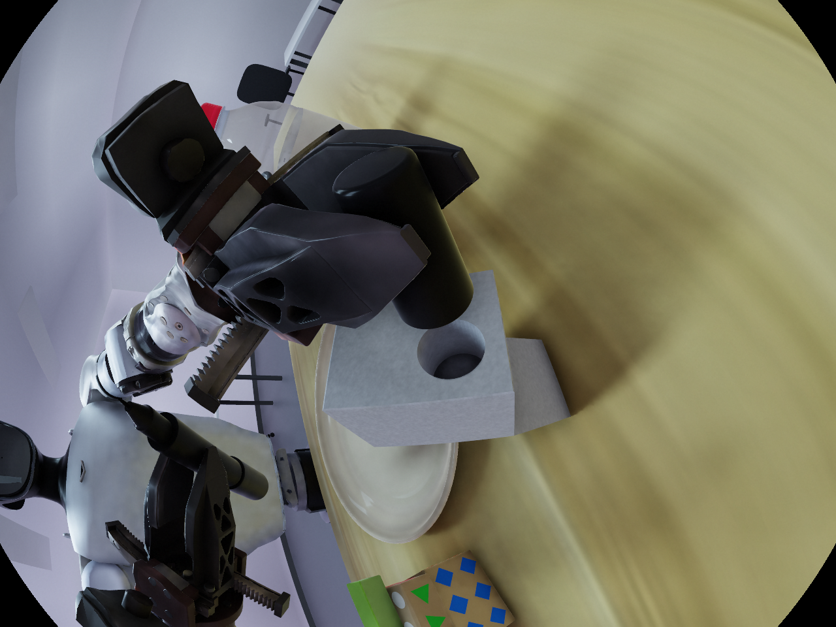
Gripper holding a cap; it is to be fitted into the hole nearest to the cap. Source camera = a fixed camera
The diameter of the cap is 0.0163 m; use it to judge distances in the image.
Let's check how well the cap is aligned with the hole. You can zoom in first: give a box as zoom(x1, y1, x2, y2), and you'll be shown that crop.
zoom(300, 100, 600, 400)
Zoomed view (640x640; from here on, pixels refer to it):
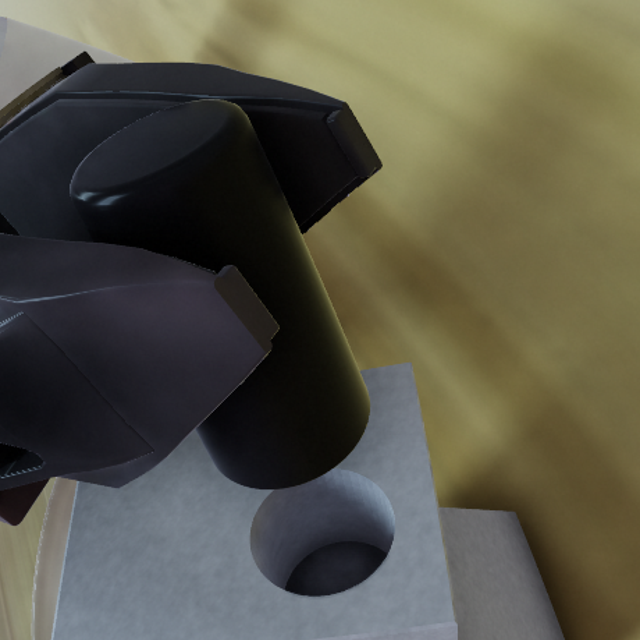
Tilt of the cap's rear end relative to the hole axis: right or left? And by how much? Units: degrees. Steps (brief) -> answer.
Leading end at (288, 421)
30 mm back along its center line: (154, 148)
If it were straight, that would be at (189, 144)
The difference has a component of 34.8 px left
At about 14.56 px/mm, that's 34.8 / 14.56 = 2.4 mm
Its rear end leans asin(2.4 / 30) = 5° that way, so its leading end points right
=> left, 5°
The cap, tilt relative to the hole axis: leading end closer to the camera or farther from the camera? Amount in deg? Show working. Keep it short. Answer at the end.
If it were straight, the cap would be seen about 42° from end-on
It's seen about 45° from end-on
Its rear end leans 45 - 42 = 3° farther from the camera, so its leading end points closer to the camera
=> closer, 3°
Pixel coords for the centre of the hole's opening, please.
(321, 529)
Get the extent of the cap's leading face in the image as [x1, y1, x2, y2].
[209, 360, 370, 491]
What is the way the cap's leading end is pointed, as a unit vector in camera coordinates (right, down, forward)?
[0.34, 0.61, 0.72]
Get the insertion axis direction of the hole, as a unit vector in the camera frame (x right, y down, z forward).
[0.26, 0.59, 0.77]
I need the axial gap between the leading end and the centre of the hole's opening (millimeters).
19.8 mm
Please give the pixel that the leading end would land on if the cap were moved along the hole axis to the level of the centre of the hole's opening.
(324, 527)
